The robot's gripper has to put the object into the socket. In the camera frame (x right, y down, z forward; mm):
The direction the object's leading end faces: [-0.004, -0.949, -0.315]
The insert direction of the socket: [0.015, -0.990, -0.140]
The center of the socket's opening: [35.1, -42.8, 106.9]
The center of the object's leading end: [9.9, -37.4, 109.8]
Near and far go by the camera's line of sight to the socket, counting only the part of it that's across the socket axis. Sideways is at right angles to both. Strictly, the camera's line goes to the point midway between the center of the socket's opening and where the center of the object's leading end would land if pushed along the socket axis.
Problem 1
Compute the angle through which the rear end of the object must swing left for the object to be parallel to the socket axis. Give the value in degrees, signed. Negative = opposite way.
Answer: -1
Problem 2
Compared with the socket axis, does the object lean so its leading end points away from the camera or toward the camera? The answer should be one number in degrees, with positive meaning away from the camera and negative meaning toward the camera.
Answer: -10
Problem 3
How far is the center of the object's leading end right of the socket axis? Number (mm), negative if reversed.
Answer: -25
